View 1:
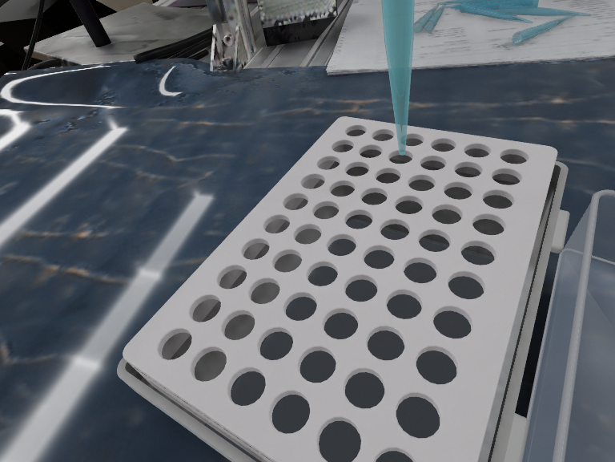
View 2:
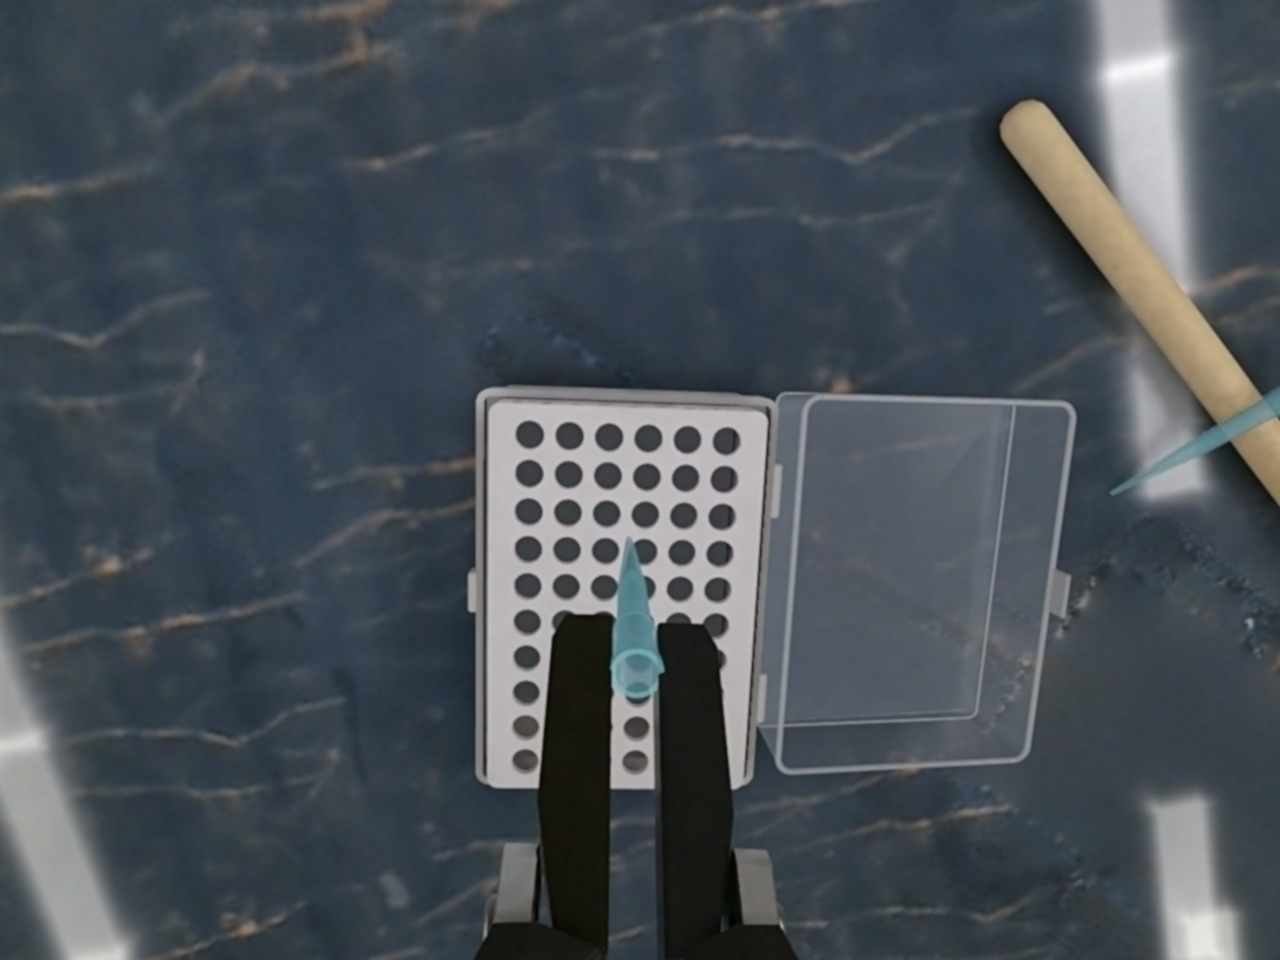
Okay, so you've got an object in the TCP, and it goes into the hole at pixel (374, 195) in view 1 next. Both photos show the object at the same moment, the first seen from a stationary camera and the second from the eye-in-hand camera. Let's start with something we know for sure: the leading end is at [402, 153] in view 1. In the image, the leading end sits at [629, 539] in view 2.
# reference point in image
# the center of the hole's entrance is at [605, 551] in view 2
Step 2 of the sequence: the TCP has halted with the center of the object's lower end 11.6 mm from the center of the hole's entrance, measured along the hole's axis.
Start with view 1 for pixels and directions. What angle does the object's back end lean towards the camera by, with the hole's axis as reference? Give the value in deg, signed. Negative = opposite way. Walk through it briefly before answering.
If it were straight, the object would be seen about 56° from end-on
It's seen about 52° from end-on
Its back end leans 56 - 52 = 4° closer to the camera, so its leading end points farther from the camera
So: 4
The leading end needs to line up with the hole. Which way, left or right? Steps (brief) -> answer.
Leading end at [402, 153], hole at [374, 195]
Gap along the axis ≈ 11.6 mm
Pushed straight in, it lands at [401, 186]
Its miss has a component of 27.4 px right
Scale that way ≈ 3.45 px/mm
Offset = 27.4 / 3.45 = 7.9 mm
So: Left
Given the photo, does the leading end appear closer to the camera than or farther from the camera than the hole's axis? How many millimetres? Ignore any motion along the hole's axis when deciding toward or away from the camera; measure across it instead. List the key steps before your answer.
View 1: leading end at [402, 153], hole at [374, 195]
View 2: leading end at [629, 539], hole at [605, 551]
Let g be the gap along the axis, d the offset away from view 1's camera, and s the offset to the right in view 1
s ≈ 8.0 mm
In view 1 it looks 11.2 mm out along the axis: 0.76 g + 0.64 d - 0.03 s = 11.2
In view 2 it looks -3.1 mm out along the axis: 0.27 g - 0.91 d - 0.33 s = -3.1
Solving: g = 11.7 mm, d = 4.0 mm
So: 4.0 mm farther
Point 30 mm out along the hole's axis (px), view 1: [370, 99]
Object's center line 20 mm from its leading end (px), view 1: [400, 86]
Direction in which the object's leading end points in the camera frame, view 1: [0.21, 0.65, 0.73]
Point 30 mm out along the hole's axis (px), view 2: [606, 585]
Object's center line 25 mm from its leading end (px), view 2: [631, 575]
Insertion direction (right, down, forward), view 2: [-0.05, -0.18, 0.98]
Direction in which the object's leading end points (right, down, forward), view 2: [-0.03, -0.25, 0.97]
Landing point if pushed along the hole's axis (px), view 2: [627, 528]
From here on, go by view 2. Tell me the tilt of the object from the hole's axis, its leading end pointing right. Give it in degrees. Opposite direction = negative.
1
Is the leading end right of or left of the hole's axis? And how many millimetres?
6.1 mm right
